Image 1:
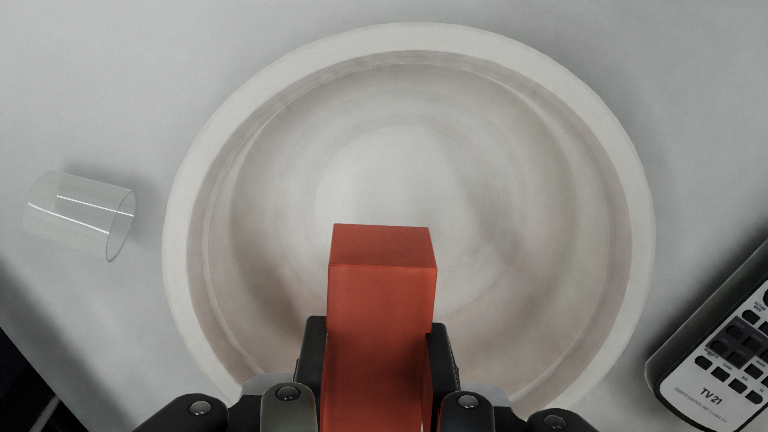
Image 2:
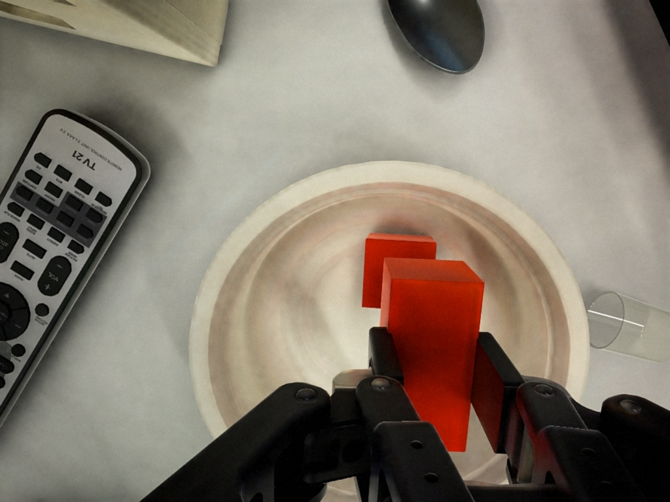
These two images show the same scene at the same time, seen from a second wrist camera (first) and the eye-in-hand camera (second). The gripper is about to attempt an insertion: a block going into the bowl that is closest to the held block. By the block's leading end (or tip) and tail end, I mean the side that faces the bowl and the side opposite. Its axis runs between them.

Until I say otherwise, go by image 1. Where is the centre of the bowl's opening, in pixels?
[411, 275]

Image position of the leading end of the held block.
[375, 310]

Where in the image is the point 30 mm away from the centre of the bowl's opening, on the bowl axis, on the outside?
[420, 326]

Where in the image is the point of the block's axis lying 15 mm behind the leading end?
[375, 335]

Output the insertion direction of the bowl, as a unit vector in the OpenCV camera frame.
[-0.04, -0.38, 0.92]

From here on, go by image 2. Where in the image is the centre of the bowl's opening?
[386, 363]

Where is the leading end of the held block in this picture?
[417, 335]

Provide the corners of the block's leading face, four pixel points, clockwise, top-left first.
[383, 256], [463, 260], [448, 409], [373, 405]

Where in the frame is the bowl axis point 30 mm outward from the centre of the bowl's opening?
[392, 402]

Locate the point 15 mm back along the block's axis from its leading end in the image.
[423, 351]

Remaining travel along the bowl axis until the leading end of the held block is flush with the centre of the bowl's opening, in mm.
1.0 mm

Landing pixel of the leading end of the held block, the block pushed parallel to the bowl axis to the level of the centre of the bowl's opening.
[416, 334]

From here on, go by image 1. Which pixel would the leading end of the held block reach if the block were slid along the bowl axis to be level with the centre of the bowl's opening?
[375, 309]

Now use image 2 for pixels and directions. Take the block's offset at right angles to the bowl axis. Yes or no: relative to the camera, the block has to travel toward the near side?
No

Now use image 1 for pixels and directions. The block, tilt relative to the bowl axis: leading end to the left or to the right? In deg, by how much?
1° right

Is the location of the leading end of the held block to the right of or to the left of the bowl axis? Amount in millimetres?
12.7 mm left

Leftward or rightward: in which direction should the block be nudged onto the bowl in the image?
Rightward
